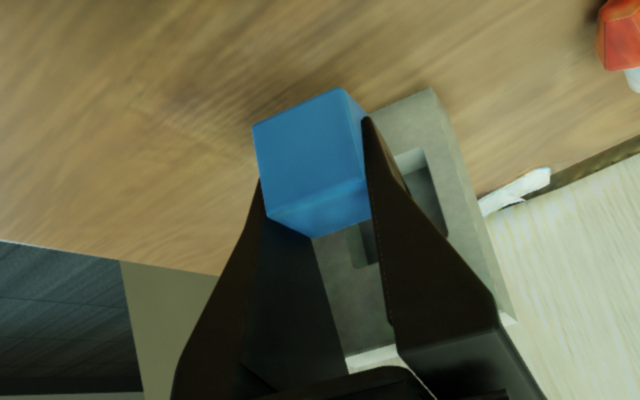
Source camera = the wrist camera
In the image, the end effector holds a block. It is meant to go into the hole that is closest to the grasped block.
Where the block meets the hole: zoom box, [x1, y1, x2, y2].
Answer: [270, 130, 490, 350]
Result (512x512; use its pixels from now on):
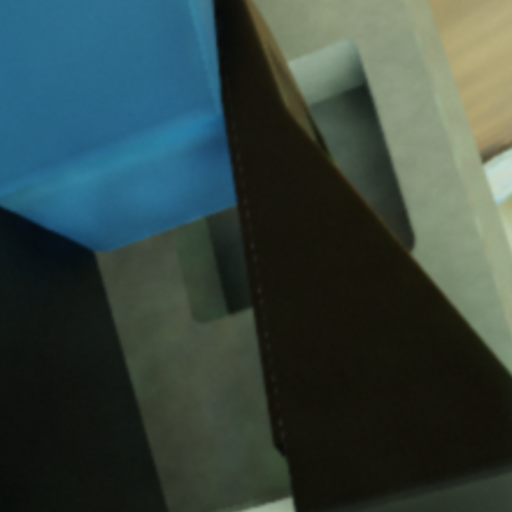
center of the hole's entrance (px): (274, 180)
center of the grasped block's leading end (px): (174, 119)
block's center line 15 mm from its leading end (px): (127, 82)
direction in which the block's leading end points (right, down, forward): [0.44, 0.28, 0.85]
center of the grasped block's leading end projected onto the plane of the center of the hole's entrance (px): (252, 181)
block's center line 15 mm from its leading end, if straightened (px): (126, 80)
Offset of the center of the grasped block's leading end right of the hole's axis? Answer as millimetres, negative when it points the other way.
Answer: -3.5
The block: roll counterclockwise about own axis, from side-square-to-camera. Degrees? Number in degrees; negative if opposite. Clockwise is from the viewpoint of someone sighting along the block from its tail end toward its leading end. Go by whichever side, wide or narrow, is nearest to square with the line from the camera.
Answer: -35
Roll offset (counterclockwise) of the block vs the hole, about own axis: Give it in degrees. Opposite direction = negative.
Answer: 0
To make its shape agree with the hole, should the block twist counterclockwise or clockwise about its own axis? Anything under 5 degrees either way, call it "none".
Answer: none
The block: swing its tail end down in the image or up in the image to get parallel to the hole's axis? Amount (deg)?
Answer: 1 degree up
